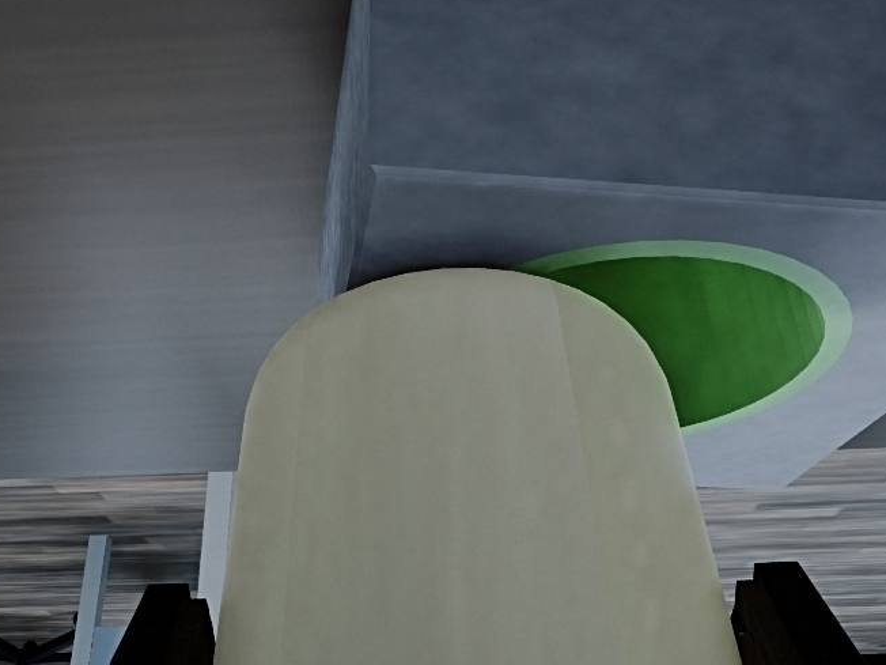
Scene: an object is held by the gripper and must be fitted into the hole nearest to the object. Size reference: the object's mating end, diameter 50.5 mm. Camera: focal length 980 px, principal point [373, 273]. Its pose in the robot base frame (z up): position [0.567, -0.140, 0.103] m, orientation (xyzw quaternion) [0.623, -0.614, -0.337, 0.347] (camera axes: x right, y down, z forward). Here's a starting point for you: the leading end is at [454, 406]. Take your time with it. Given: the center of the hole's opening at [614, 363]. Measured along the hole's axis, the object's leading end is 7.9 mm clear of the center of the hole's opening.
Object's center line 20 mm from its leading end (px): [463, 552]
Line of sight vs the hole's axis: 64°
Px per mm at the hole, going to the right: 7.8
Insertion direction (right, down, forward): [-0.01, -0.85, 0.53]
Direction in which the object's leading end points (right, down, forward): [0.01, -0.70, 0.72]
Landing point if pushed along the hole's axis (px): [451, 349]
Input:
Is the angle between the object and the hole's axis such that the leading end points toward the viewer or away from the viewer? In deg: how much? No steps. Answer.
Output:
13° away
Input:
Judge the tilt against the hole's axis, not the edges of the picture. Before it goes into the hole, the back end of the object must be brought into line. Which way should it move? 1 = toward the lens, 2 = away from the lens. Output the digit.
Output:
2
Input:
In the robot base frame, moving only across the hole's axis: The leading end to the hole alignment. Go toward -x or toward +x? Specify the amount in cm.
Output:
0.39 cm -x
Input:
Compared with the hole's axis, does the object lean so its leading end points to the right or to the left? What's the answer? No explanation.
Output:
Left
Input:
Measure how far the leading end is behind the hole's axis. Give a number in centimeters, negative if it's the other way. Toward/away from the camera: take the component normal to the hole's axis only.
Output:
-0.82
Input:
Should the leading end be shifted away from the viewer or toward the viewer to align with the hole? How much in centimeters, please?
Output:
0.82 cm away
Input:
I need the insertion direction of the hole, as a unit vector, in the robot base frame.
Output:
[0.00, 0.00, -1.00]
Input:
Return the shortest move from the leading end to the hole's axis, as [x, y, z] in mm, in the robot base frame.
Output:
[-3.9, -21.8, 0.0]
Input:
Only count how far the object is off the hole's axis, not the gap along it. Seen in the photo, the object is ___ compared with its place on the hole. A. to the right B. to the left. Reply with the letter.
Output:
B
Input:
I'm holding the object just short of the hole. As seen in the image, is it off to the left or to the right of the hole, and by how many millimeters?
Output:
To the left, 20.6 mm
